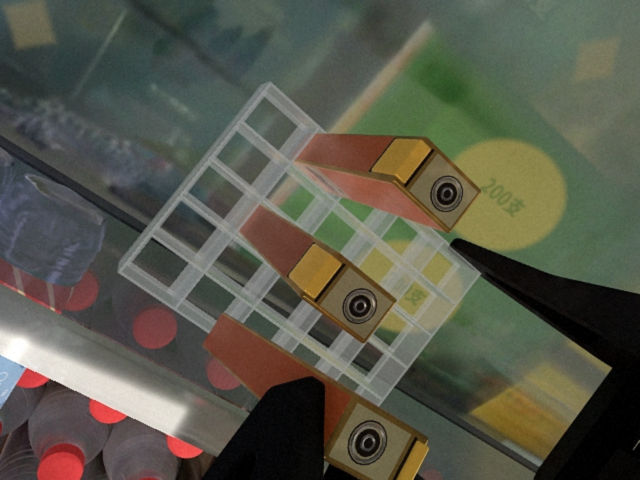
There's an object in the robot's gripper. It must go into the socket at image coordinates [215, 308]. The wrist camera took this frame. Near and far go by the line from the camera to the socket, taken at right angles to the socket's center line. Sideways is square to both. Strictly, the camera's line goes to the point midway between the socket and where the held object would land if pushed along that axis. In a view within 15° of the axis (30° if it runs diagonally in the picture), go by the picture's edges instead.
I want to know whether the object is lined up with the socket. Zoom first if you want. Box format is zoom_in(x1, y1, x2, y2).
zoom_in(90, 230, 340, 480)
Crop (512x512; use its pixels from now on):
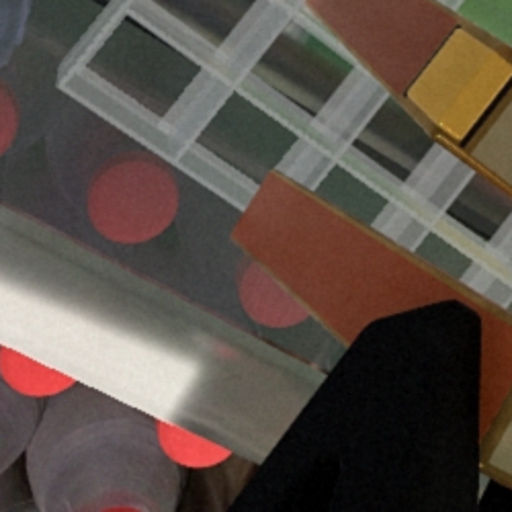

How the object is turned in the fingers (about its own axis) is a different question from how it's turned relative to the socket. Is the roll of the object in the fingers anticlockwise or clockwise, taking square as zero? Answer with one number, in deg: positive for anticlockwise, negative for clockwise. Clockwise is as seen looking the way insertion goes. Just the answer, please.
1

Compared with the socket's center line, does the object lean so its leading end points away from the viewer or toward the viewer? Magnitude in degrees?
5° away

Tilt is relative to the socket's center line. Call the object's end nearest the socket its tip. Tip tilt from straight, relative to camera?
5° away from the camera.

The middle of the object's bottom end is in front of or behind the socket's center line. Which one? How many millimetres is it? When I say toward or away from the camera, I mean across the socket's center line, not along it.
8.3 mm behind

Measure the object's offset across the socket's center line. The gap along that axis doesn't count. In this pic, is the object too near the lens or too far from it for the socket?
Too far

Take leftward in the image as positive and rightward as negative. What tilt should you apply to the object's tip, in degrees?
-10°

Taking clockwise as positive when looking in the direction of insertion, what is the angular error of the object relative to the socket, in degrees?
-3°

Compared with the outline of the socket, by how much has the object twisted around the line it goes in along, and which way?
Anticlockwise, 3°.

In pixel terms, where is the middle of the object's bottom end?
(299, 230)

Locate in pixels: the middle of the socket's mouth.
(256, 161)

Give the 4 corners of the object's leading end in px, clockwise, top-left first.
(270, 166), (369, 225), (328, 293), (226, 236)

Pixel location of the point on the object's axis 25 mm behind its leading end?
(357, 274)

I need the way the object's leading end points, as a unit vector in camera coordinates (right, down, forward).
[-0.42, -0.05, 0.91]

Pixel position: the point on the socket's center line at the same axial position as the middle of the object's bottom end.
(267, 185)
